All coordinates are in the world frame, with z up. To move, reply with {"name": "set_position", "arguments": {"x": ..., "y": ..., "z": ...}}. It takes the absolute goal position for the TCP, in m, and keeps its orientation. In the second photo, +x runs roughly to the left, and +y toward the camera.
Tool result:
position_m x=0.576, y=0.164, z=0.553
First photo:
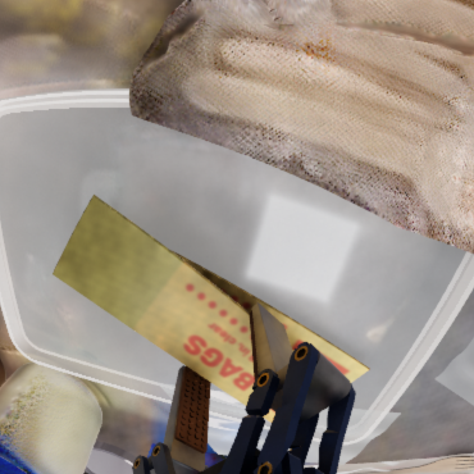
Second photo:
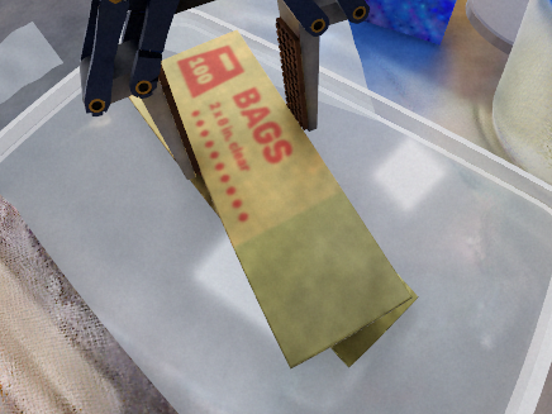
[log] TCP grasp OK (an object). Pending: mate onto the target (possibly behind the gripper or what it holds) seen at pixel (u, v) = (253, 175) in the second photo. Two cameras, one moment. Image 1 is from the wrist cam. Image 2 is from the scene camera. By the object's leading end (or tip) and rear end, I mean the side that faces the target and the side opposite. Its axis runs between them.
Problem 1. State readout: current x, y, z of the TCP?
x=0.576, y=0.164, z=0.553

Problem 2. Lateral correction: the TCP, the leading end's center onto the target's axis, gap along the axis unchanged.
{"name": "set_position", "arguments": {"x": 0.576, "y": 0.167, "z": 0.553}}
